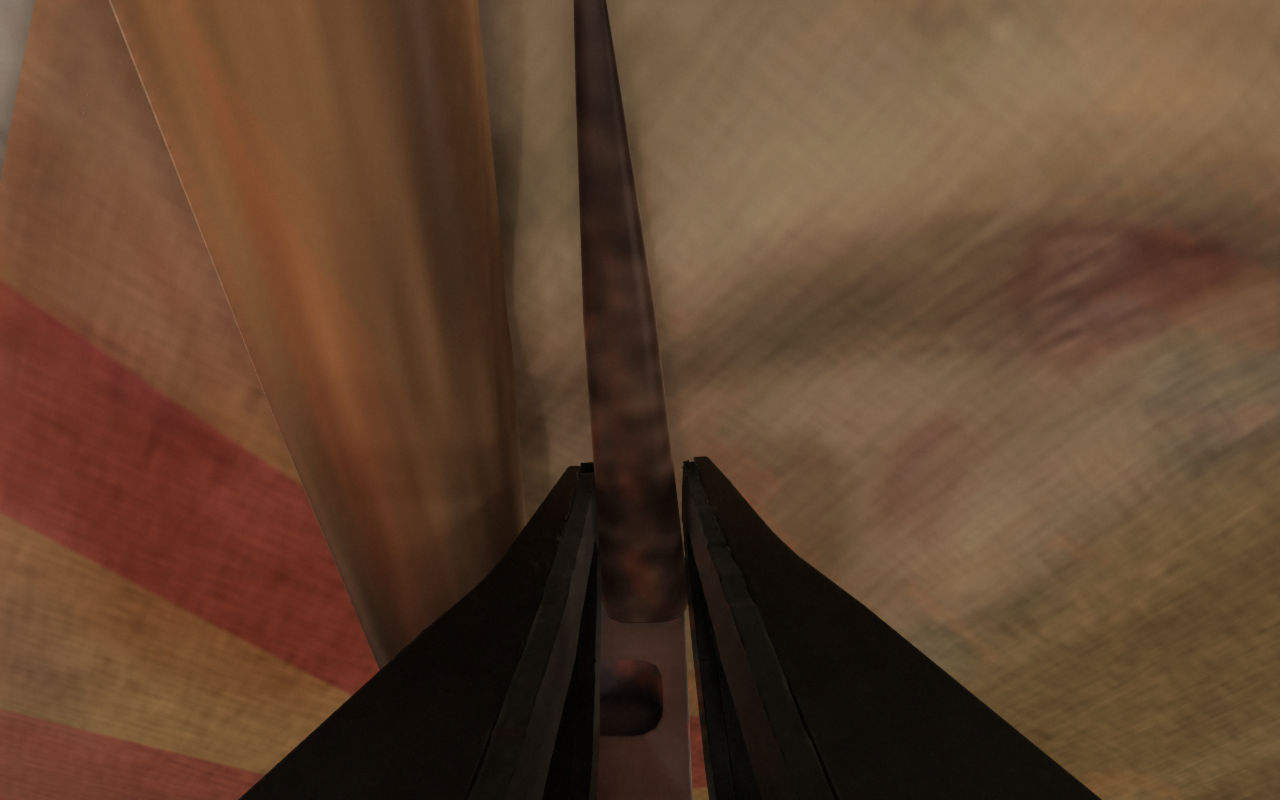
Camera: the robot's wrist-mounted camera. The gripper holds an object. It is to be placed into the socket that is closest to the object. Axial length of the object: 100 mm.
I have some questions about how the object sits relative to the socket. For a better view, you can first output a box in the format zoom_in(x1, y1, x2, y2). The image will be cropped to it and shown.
zoom_in(290, 90, 1000, 800)
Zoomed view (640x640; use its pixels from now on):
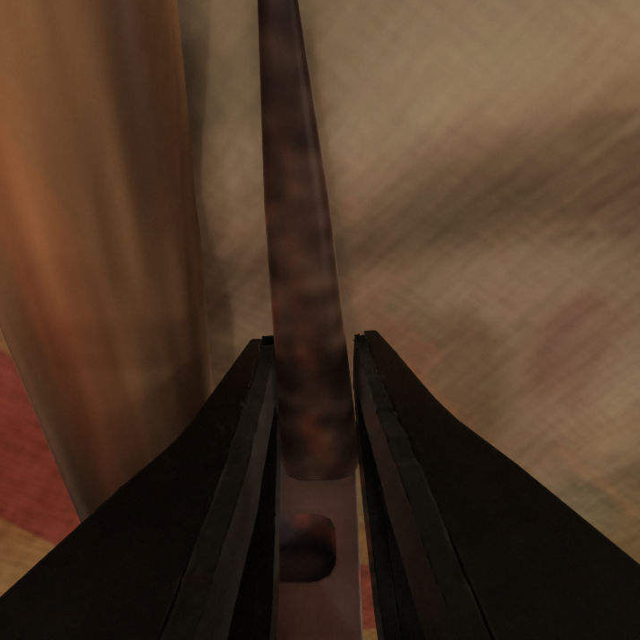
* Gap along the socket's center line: 34 mm

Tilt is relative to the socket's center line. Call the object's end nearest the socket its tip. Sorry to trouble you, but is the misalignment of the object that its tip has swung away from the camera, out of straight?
No

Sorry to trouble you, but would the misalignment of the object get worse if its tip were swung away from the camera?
No
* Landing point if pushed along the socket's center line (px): (330, 548)
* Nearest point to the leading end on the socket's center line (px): (284, 452)
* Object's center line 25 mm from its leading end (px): (311, 353)
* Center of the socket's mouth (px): (298, 545)

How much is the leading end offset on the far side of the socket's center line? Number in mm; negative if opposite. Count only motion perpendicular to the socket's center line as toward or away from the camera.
-2
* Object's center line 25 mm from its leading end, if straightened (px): (312, 363)

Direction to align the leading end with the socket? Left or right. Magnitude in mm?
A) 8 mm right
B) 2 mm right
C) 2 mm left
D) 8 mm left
D
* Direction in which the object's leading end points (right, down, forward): [0.08, 0.92, 0.37]
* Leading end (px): (321, 454)
